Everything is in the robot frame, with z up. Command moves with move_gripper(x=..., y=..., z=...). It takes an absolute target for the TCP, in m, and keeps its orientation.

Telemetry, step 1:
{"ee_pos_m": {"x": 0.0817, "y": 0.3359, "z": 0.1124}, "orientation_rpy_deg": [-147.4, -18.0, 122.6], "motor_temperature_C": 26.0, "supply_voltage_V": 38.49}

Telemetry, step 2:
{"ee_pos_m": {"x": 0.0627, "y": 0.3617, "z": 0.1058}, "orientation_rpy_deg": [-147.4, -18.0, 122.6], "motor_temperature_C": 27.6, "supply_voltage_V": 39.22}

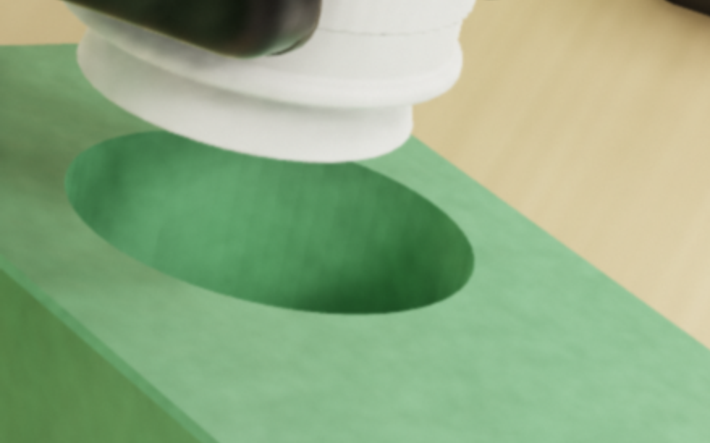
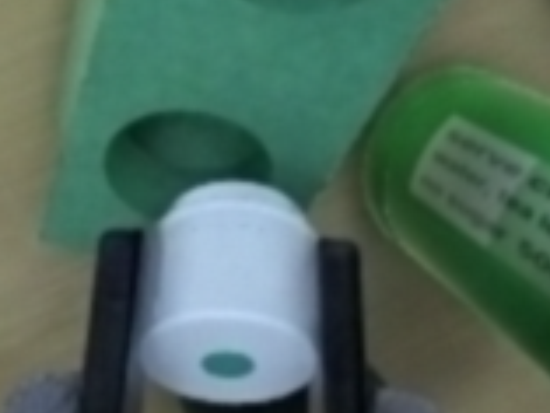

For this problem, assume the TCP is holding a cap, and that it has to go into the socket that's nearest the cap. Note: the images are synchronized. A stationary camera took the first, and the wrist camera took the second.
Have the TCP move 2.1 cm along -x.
move_gripper(x=0.0417, y=0.3617, z=0.1058)
